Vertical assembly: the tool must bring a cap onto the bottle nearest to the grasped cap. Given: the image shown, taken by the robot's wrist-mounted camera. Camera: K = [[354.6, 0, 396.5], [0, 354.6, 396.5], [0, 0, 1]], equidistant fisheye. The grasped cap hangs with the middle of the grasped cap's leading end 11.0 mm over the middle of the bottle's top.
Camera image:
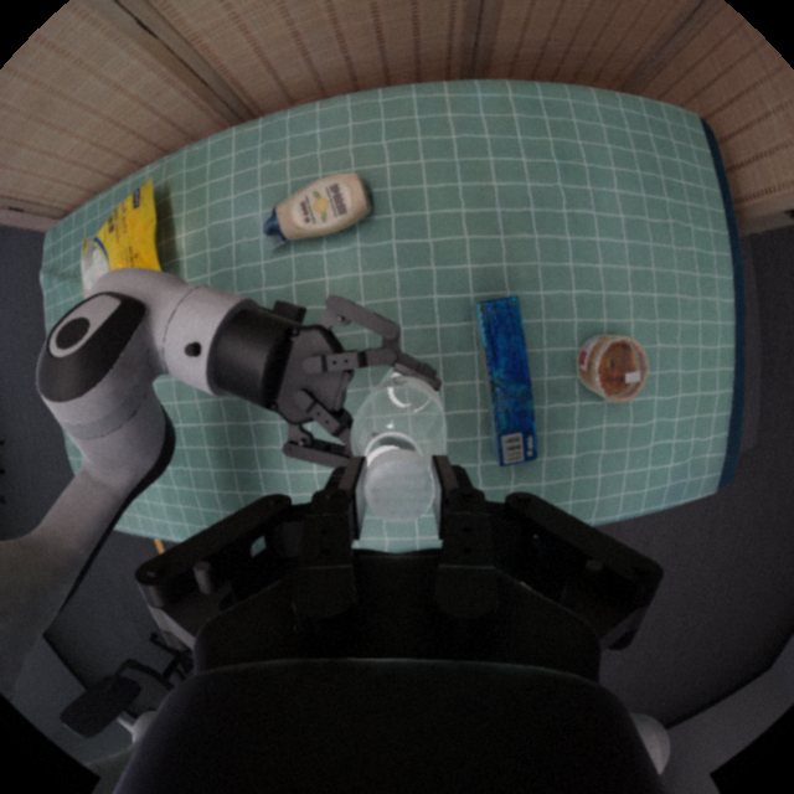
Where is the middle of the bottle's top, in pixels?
(390, 470)
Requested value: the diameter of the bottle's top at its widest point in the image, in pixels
54 px
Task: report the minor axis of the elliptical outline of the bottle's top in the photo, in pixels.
49 px
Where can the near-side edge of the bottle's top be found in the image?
(396, 445)
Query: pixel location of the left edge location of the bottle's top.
(364, 464)
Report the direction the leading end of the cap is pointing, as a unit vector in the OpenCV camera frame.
[0.00, -0.19, 0.98]
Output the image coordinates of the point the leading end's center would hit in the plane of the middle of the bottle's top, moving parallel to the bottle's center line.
(400, 470)
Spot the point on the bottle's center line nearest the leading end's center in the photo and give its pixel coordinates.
(388, 480)
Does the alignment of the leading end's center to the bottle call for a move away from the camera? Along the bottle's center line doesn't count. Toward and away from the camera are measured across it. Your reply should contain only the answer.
Yes
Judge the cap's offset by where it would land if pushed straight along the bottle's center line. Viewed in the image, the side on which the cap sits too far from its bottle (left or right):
Right
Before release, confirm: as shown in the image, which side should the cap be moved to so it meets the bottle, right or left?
Left
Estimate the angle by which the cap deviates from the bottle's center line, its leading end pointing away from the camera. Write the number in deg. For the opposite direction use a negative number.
2
